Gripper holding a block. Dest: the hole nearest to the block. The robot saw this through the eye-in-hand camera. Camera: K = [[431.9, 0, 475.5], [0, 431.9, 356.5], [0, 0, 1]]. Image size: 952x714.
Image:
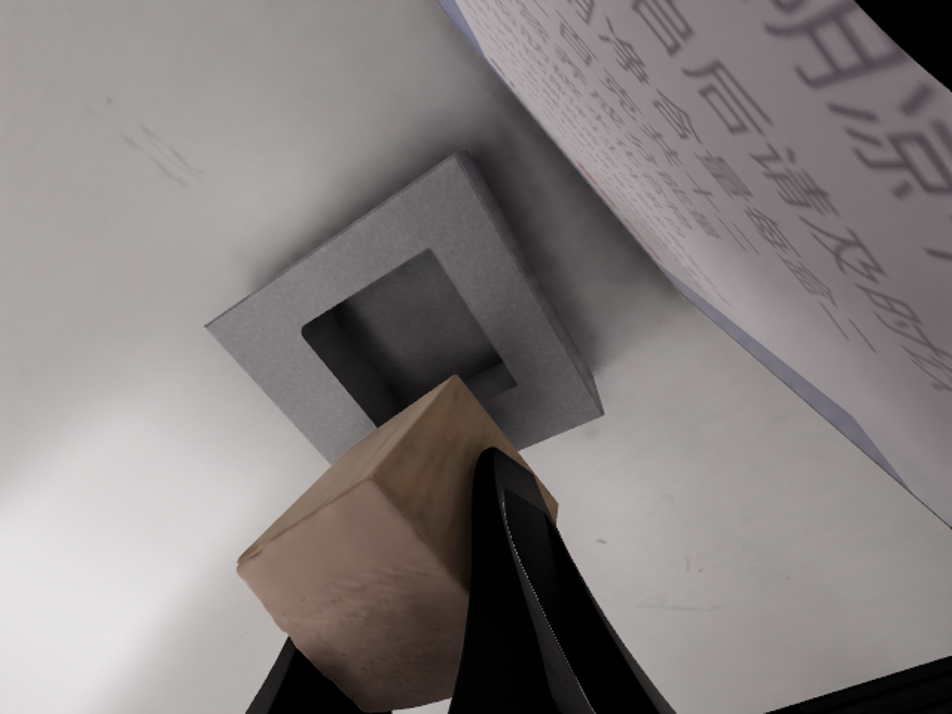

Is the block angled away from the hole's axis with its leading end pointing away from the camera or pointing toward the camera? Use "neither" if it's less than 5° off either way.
neither
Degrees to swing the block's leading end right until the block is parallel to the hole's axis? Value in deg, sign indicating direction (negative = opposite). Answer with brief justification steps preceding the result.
Leading end at (446, 475)
50 mm back along its center line: (385, 585)
If it were straight, that would be at (418, 607)
The difference has a component of 37.9 px left
At about 3.81 px/mm, that's 37.9 / 3.81 = 9.9 mm
Its tail end leans asin(9.9 / 50) = 11° that way, so its leading end points right
Answer: -11
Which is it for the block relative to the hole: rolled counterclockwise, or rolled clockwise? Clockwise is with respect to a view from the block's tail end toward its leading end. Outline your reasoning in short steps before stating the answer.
Across its leading end, its midline runs from (396, 414) to (494, 534)
Matched to the hole, that would run from (405, 409) to (485, 538)
So it's rolled about 9° counterclockwise
Answer: Counterclockwise
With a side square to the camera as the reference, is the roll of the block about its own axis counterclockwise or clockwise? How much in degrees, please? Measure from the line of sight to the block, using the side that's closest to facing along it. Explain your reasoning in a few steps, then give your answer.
Across its leading end, its midline runs from (396, 414) to (494, 534)
Square to the camera, that would run from (378, 436) to (516, 516)
So it's rolled about 25° clockwise
Answer: Clockwise, 25°
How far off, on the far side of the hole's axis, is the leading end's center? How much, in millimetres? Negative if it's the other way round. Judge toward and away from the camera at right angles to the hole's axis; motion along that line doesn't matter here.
31.3
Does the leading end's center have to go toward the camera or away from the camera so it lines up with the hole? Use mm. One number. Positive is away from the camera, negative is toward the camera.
-31.3
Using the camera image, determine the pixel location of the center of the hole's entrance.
(408, 357)
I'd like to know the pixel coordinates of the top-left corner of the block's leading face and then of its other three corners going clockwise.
(345, 450), (456, 372), (560, 503), (438, 561)
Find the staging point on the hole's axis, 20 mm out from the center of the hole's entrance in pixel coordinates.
(394, 385)
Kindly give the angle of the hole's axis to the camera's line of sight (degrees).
30°
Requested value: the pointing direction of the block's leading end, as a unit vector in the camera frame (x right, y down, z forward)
[0.26, -0.32, 0.91]
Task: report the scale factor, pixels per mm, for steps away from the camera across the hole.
2.4
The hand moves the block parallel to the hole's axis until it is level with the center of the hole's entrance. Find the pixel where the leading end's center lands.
(453, 443)
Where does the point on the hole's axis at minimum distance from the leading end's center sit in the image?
(394, 383)
